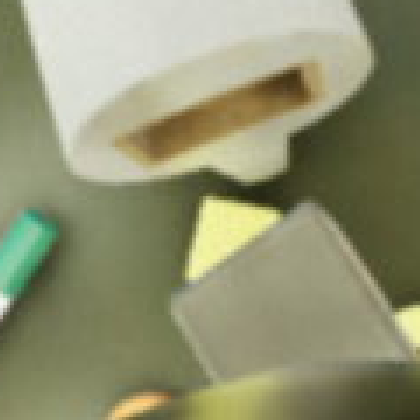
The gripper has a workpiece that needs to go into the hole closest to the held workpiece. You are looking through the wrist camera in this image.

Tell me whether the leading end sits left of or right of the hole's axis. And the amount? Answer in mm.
left, 5.4 mm
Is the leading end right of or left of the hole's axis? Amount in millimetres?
left, 5.4 mm
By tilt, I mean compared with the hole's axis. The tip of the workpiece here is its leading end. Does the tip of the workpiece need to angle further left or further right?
Further right
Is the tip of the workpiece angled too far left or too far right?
Too far left
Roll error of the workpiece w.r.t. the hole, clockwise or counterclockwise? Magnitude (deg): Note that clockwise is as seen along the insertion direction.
counterclockwise, 6°
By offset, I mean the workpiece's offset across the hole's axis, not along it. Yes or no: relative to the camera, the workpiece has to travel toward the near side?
Yes
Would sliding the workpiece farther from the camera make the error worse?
Yes
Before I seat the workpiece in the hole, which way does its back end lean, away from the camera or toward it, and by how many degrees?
Toward the camera, by 9 degrees.
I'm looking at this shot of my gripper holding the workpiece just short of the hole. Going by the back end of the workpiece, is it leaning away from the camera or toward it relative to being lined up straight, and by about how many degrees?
Toward the camera, 9°
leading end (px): (252,256)
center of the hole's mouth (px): (223,116)
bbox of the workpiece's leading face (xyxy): [165, 196, 331, 307]
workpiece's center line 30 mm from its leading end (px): (310,349)
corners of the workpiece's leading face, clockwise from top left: (165,299), (309,196), (331,219), (204,307)
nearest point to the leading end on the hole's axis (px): (269,243)
